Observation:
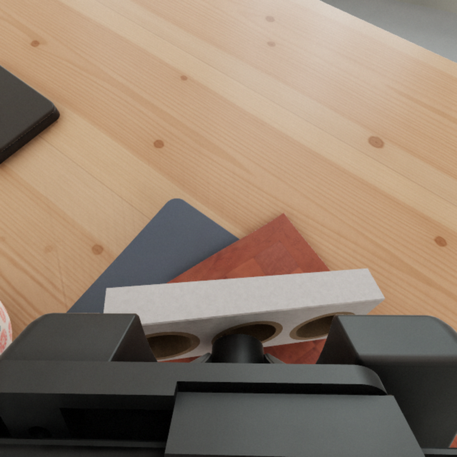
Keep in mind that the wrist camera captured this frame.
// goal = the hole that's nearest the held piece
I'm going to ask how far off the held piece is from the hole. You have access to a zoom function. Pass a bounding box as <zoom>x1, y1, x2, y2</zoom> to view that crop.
<zoom>170, 260, 320, 410</zoom>
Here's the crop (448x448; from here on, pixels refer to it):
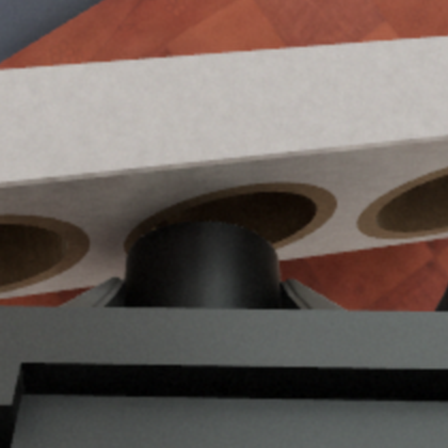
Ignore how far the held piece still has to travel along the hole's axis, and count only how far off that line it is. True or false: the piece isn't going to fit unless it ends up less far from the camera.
False
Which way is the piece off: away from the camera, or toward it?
toward
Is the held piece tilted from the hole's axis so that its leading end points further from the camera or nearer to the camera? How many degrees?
Further, 13°
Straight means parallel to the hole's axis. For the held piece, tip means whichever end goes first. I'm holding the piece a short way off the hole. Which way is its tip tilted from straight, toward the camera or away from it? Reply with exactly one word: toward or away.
away
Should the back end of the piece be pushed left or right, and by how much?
Right, 10°
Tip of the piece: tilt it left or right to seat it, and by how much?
Left by 10°
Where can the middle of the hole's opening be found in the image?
(231, 228)
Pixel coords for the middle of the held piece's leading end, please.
(202, 262)
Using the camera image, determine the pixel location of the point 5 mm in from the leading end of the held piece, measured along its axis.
(202, 287)
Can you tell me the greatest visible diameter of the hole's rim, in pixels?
176 px
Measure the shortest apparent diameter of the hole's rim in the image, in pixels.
59 px
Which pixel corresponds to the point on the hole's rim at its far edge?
(235, 255)
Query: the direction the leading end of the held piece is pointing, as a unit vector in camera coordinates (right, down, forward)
[0.02, -0.61, 0.79]
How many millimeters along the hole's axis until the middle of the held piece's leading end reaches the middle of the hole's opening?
6 mm
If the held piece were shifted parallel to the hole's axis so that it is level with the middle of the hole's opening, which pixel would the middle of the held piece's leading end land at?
(196, 229)
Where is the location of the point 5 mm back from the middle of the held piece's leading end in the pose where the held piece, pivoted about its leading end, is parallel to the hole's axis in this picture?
(207, 289)
